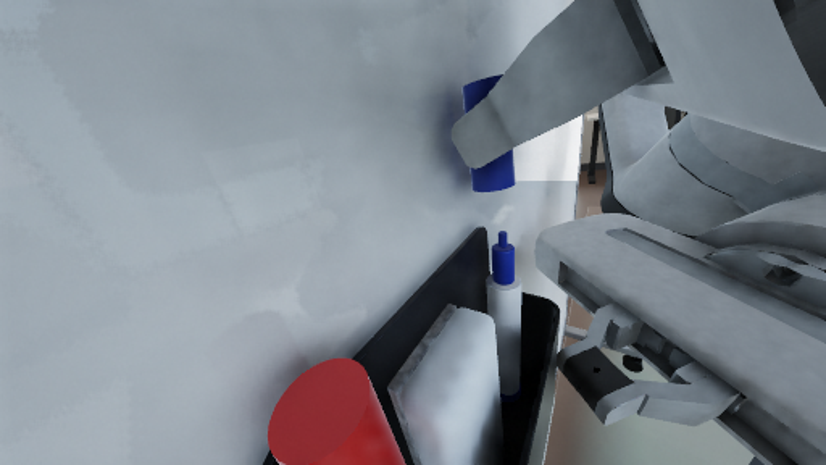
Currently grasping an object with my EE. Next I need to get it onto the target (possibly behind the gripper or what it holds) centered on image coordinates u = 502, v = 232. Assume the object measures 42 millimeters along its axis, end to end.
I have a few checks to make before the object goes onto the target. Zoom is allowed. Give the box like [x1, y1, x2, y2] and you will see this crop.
[410, 100, 580, 270]
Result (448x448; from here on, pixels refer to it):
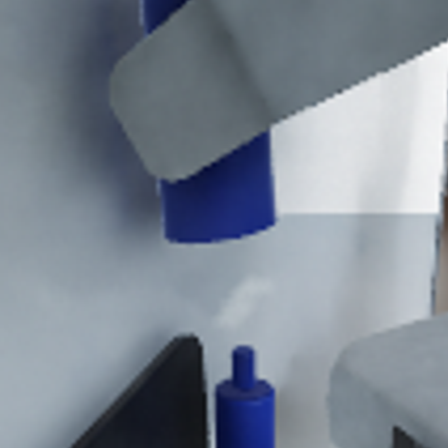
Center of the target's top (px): (243, 348)
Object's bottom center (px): (218, 226)
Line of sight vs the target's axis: 64.8°
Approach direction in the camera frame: [0.18, 0.90, 0.39]
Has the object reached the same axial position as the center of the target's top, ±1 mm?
No
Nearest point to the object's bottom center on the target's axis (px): (237, 225)
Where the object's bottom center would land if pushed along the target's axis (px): (224, 347)
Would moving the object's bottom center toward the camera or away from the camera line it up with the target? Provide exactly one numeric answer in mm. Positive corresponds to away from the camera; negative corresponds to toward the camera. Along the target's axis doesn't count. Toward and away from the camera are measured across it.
-0.9
